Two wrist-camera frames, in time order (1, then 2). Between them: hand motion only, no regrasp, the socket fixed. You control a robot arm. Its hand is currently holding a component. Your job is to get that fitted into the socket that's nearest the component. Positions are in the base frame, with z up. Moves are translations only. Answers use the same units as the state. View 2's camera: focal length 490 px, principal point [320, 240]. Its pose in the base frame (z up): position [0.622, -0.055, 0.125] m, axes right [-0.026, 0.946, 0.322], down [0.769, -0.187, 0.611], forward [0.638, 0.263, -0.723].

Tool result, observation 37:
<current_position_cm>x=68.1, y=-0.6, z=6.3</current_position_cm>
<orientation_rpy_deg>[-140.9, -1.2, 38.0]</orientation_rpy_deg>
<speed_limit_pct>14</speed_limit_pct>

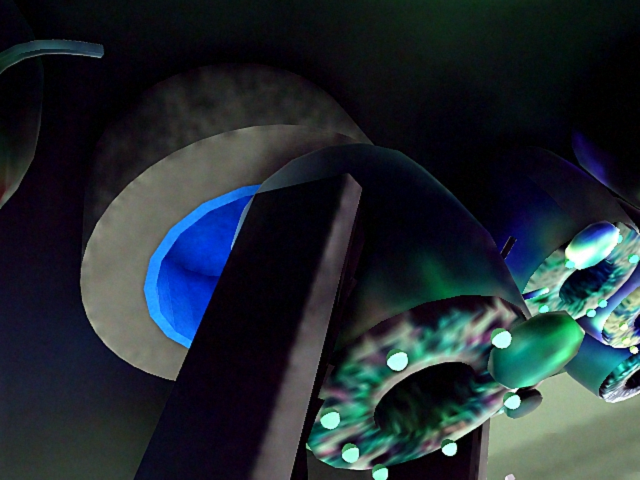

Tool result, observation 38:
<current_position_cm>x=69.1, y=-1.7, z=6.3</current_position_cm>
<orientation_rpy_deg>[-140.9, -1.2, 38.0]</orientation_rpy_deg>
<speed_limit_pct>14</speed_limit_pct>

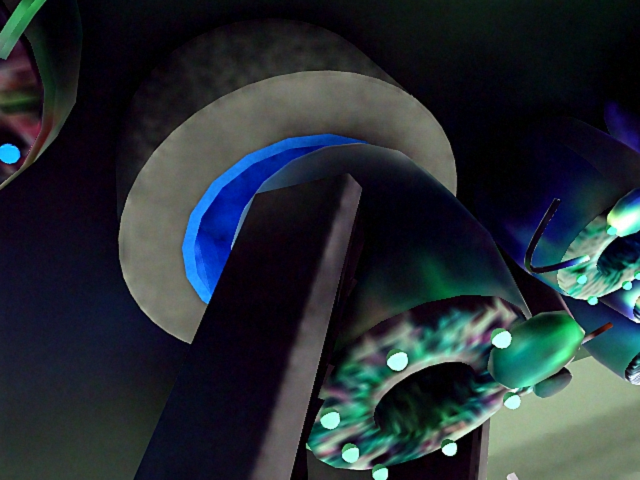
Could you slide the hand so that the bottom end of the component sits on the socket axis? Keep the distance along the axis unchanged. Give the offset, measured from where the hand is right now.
x=0.5, y=-0.6, z=0.0
